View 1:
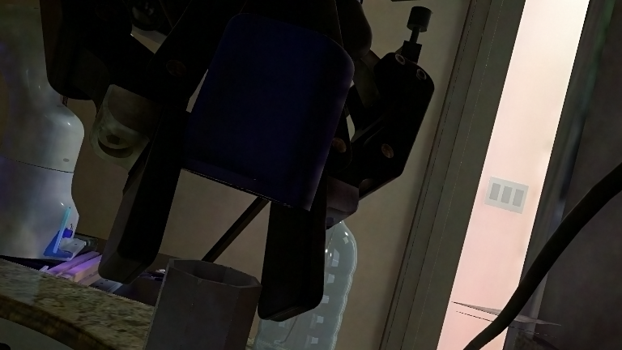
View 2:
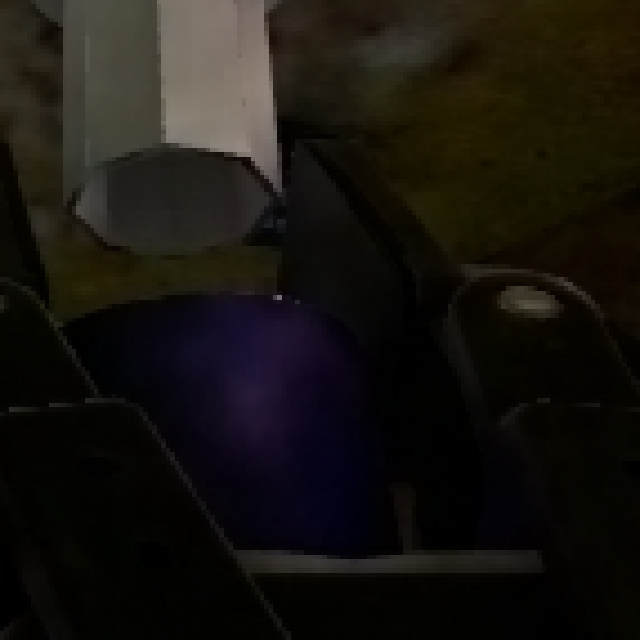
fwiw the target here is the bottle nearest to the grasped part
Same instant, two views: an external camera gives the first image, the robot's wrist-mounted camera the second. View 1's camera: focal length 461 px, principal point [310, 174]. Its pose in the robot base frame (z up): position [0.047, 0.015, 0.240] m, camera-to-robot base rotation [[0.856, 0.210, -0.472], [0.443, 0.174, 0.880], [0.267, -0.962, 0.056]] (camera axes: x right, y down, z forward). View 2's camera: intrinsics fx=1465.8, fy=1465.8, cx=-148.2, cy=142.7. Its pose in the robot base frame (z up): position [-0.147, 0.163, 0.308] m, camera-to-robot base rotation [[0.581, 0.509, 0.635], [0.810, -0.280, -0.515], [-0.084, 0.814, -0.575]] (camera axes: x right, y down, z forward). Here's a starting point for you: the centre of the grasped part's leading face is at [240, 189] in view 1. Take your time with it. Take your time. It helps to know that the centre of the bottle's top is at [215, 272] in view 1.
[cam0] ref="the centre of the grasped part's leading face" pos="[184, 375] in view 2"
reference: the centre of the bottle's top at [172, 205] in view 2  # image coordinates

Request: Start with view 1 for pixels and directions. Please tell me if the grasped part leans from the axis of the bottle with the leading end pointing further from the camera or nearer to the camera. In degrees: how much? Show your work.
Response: If it were straight, the grasped part would be seen about 89° from end-on
It's seen about 91° from end-on
Its rear end leans 91 - 89 = 2° further from the camera, so its leading end points nearer to the camera
So: nearer, 2°

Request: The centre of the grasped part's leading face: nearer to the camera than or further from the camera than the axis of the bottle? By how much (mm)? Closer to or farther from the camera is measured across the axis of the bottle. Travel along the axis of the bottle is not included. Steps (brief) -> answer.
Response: View 1: leading end at [240, 189], bottle at [215, 272]
View 2: leading end at [184, 375], bottle at [172, 205]
Let g be the gap along the axis, d the offset away from view 1's camera, and s the offset to the right in view 1
s ≈ 0.4 mm
In view 1 it looks 20.4 mm out along the axis: 0.98 g + 0.19 d = 20.4
In view 2 it looks 17.4 mm out along the axis: 0.84 g - 0.47 d + 0.27 s = 17.4
Solving: g = 20.8 mm, d = 0.3 mm
So: further, 0.3 mm

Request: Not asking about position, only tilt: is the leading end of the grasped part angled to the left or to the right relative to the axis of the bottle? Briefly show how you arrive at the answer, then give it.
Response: Leading end at [240, 189]
30 mm back along its center line: [281, 76]
If it were straight, that would be at [274, 72]
The difference has a component of 8.5 px to the right
At about 4.05 px/mm, that's 8.5 / 4.05 = 2.1 mm
Its rear end leans asin(2.1 / 30) = 4° that way, so its leading end points to the left
So: left

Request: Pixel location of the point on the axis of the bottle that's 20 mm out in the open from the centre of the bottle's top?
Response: [238, 192]

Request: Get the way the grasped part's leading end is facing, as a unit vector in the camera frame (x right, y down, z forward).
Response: [-0.33, 0.94, -0.10]

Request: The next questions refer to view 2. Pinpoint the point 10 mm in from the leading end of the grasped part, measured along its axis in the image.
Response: [196, 466]

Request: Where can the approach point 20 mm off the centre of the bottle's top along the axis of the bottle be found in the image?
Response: [180, 368]

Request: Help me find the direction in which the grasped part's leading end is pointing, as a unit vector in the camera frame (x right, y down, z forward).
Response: [0.01, -0.81, 0.59]

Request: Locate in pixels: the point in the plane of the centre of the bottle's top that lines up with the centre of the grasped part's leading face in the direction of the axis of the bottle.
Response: [175, 205]

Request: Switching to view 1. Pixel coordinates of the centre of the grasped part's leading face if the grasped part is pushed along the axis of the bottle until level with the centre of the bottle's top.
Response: [217, 272]
